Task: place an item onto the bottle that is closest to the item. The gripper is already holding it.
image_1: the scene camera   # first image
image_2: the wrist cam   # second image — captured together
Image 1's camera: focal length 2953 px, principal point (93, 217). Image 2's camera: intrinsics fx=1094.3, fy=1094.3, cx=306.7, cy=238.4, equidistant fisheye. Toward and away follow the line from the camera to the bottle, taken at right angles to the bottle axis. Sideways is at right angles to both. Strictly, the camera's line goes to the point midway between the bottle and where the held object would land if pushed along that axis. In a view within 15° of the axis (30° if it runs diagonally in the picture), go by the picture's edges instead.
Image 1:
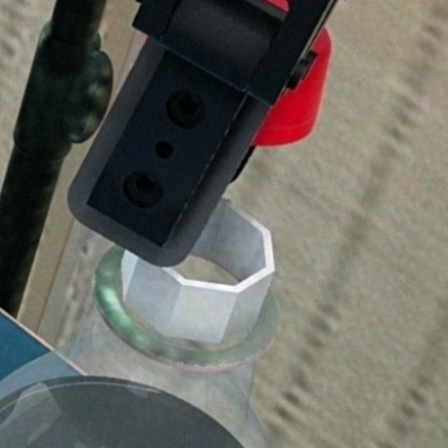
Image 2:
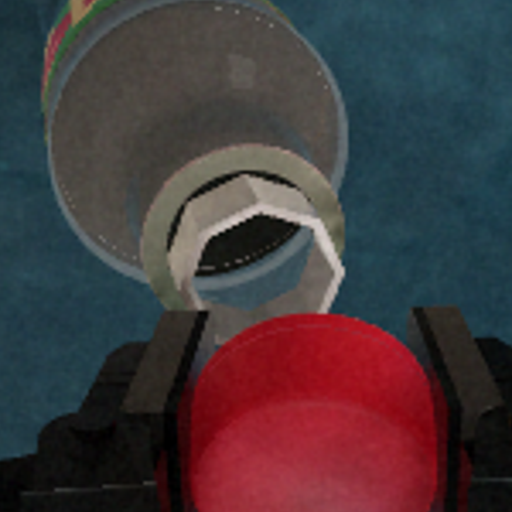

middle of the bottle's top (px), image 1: (206, 241)
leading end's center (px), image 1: (223, 102)
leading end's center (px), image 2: (312, 411)
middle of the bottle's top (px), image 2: (262, 281)
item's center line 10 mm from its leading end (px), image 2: (313, 462)
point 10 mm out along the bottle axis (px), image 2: (276, 311)
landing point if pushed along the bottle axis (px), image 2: (265, 309)
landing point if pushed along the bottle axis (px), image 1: (180, 231)
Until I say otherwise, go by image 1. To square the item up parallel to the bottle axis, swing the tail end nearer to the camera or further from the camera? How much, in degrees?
14 degrees nearer
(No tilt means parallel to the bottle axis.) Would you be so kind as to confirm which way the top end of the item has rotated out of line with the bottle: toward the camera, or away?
Away
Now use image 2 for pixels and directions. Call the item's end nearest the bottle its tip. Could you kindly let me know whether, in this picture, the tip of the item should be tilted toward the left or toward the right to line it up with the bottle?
The tip should be tilted toward the left.
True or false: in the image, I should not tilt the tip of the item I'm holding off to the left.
False
